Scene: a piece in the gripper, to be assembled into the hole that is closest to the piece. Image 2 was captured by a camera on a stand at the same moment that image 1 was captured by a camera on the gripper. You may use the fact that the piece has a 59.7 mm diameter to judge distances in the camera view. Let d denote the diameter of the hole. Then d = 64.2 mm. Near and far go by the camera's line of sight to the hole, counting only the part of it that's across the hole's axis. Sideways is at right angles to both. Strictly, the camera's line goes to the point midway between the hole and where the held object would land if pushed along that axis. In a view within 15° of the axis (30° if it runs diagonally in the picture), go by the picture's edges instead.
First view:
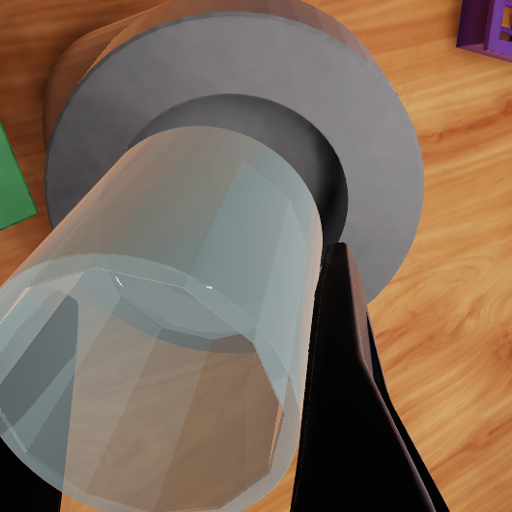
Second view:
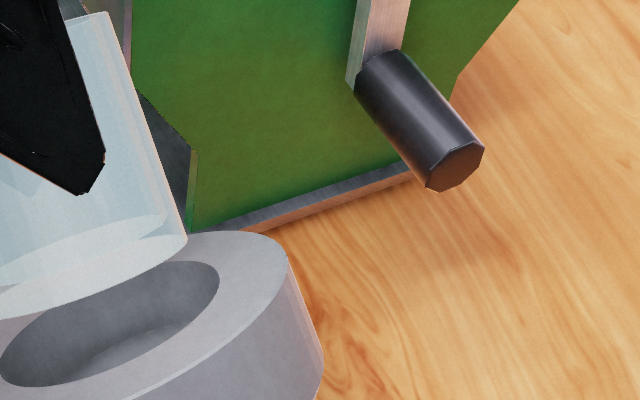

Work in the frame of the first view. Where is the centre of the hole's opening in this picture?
(228, 208)
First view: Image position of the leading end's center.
(205, 237)
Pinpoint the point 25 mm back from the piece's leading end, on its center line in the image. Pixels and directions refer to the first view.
(182, 286)
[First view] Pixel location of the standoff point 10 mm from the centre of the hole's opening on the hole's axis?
(226, 226)
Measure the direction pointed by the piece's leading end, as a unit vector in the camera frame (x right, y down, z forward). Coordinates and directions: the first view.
[0.25, -0.46, 0.85]
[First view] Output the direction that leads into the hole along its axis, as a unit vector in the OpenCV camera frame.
[0.10, -0.52, 0.85]
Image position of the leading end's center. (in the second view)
(84, 274)
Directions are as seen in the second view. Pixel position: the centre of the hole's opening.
(110, 318)
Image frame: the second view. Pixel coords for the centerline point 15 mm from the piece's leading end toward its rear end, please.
(66, 224)
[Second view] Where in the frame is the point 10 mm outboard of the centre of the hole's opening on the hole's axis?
(95, 287)
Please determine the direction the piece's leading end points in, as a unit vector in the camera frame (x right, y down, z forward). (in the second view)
[0.30, 0.93, 0.18]
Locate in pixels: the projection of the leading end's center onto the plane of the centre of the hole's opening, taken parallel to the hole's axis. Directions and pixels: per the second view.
(102, 314)
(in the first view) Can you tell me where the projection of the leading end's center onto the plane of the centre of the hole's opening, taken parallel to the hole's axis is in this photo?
(208, 214)
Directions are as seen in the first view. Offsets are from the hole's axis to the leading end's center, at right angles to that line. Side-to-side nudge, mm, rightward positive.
5.3 mm
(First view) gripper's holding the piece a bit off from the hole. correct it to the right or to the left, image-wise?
to the right
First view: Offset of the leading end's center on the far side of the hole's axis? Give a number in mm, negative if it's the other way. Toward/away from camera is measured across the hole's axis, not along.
2.4
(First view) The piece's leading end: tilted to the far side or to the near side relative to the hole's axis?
far side
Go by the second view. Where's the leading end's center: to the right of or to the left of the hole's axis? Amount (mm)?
1.2 mm left
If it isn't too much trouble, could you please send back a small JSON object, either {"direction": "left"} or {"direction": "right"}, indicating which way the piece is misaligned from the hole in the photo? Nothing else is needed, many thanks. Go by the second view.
{"direction": "left"}
